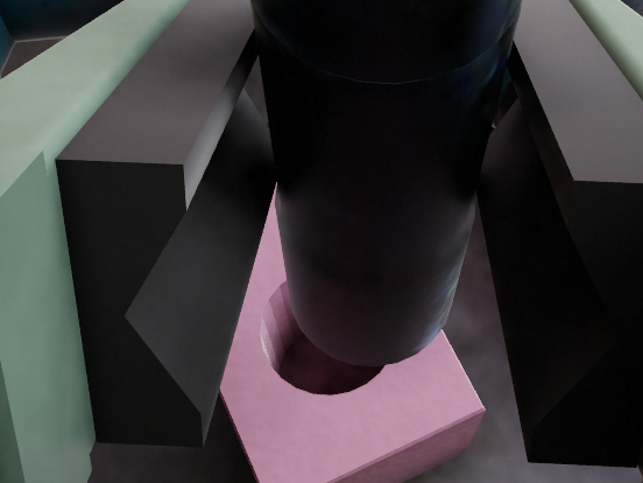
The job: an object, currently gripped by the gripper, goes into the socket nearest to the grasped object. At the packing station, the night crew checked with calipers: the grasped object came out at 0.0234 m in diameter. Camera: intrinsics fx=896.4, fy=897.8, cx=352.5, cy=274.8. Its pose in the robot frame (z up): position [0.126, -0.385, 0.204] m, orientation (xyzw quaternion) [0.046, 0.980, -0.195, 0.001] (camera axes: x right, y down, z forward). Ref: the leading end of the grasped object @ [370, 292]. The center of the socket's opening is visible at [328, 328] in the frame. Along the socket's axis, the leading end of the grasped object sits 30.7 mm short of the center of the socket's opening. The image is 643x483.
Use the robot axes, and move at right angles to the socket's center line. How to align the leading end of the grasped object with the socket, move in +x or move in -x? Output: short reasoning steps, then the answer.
Move right ≈ -7.1 mm, along [-1.00, 0.02, 0.00]
Move away from the camera ≈ 5.7 mm, along [-0.02, -1.00, 0.00]
x: -7.1 × -1.0 + 5.7 × -0.02 = 7.0 mm
Final answer: +x
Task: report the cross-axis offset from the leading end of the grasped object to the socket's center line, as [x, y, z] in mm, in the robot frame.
[7.0, -5.8, 0.0]
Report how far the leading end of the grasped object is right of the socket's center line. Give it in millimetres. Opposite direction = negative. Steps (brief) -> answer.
Bottom at [370, 292], socket at [328, 328]
Gap along the axis ≈ 30.7 mm
Pushed straight in, it lands at [370, 355]
Its miss has a component of 40.1 px right
Scale that way ≈ 5.62 px/mm
Offset = 40.1 / 5.62 = 7.1 mm
Final answer: 7.1
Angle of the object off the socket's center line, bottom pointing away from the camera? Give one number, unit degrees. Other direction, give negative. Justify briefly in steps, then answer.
If it were straight, the object would be seen about 21° from end-on
It's seen about 23° from end-on
Its tail end leans 23 - 21 = 2° away from the camera, so its bottom points towards the camera
Final answer: -2
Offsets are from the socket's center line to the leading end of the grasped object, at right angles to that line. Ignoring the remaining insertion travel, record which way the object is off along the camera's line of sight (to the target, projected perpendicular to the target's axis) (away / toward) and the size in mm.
Toward, 5.7 mm
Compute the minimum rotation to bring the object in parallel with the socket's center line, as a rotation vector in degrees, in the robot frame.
[-2, 1, 0]
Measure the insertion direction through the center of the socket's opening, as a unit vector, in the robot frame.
[0.00, 0.00, -1.00]
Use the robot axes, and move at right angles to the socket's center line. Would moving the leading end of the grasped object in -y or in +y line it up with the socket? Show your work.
Move right ≈ -7.1 mm, along [-1.00, 0.02, 0.00]
Move away from the camera ≈ 5.7 mm, along [-0.02, -1.00, 0.00]
y: -7.1 × 0.02 + 5.7 × -1.0 = -5.8 mm
Final answer: -y
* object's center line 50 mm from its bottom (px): [380, 81]
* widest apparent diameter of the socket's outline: 137 px
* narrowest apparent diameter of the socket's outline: 129 px
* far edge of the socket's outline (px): [324, 265]
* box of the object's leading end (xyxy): [289, 220, 451, 370]
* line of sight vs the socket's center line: 19 degrees
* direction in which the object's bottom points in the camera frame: [0.00, 0.42, 0.91]
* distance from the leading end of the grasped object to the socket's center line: 9.2 mm
